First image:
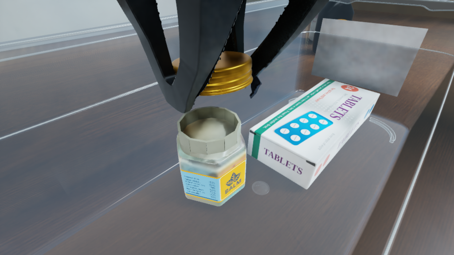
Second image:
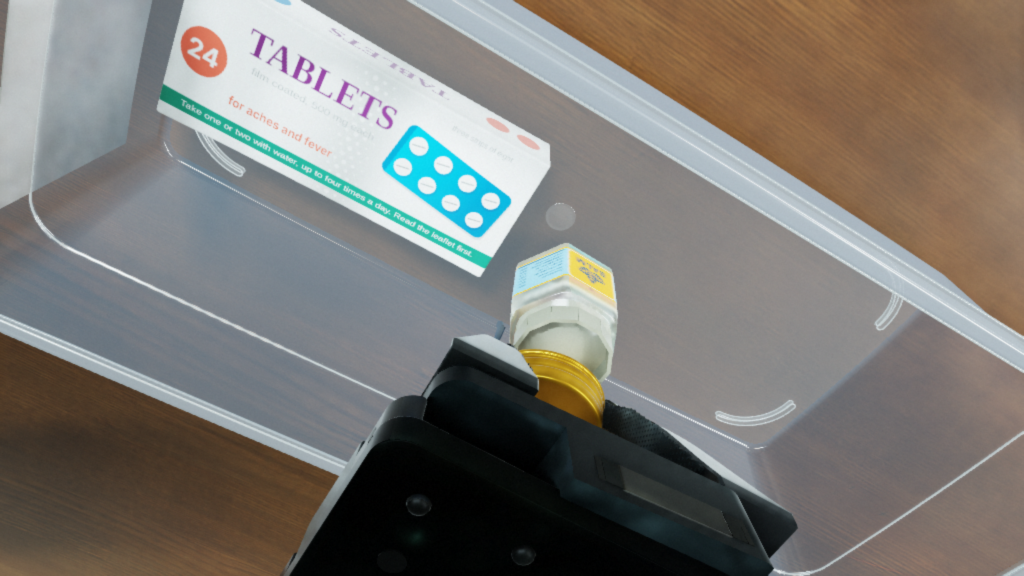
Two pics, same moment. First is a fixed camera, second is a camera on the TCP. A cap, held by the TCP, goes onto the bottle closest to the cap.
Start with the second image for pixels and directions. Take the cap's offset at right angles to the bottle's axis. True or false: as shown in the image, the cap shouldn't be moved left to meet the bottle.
True

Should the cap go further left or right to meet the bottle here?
right

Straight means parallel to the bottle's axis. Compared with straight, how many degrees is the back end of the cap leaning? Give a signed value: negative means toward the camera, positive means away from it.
+4°

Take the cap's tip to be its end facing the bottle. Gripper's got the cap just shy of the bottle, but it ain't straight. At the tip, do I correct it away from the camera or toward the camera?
Away

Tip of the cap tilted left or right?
Right

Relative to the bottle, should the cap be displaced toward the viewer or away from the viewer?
Away from the viewer

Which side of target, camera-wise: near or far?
Near.

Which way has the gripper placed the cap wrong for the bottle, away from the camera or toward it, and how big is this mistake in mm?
Toward the camera, 1 mm.
